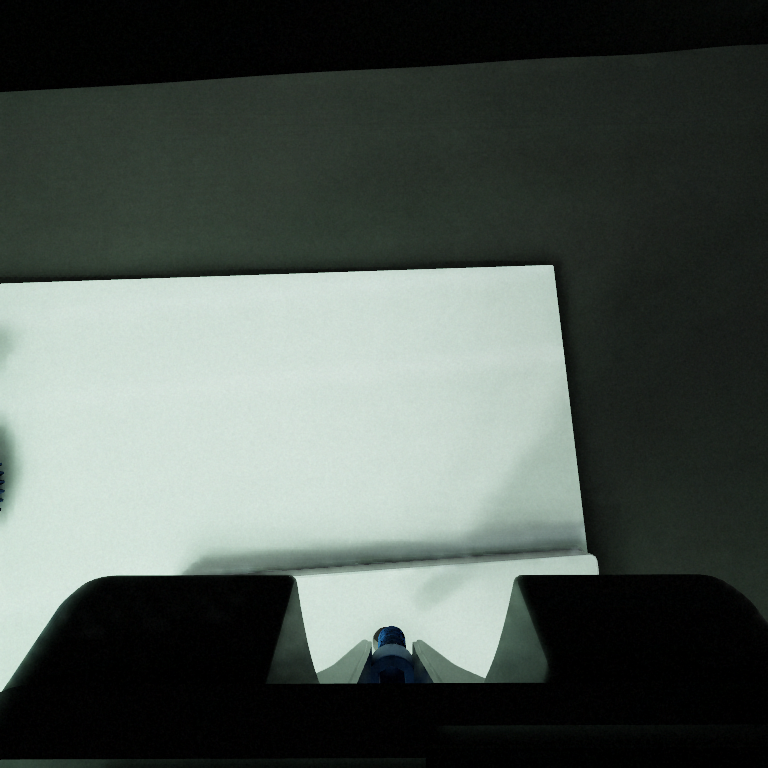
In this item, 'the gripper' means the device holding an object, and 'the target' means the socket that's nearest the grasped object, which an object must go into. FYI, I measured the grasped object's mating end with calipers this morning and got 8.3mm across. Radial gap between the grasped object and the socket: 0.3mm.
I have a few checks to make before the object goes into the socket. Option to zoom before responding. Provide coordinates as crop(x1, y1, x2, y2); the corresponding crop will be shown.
crop(310, 580, 440, 710)
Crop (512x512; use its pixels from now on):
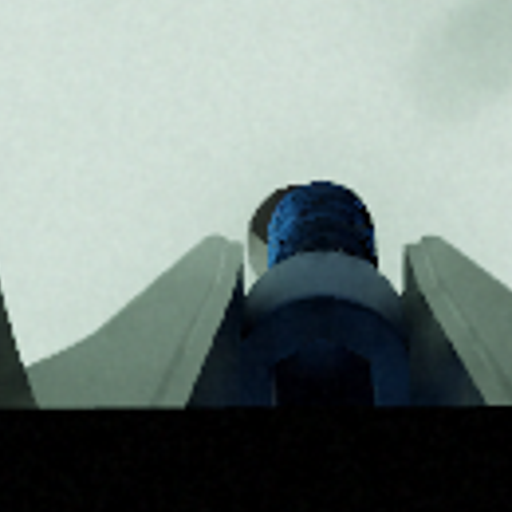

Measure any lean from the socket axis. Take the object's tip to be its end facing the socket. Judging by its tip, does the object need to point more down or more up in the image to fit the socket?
down

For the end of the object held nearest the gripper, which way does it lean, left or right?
left

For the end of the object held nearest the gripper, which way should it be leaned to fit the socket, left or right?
right

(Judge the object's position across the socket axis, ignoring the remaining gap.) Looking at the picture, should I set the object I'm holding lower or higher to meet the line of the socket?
lower
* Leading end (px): (321,232)
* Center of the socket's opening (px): (301,241)
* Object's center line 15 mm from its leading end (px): (321,311)
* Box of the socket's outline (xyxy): [248, 184, 355, 298]
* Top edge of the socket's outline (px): (301,183)
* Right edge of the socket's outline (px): (355,240)
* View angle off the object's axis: 20 degrees
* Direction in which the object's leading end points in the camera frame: [0.02, 0.09, 1.00]
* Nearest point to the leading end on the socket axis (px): (315,297)
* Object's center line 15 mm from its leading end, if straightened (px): (338,290)
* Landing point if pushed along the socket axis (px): (307,181)
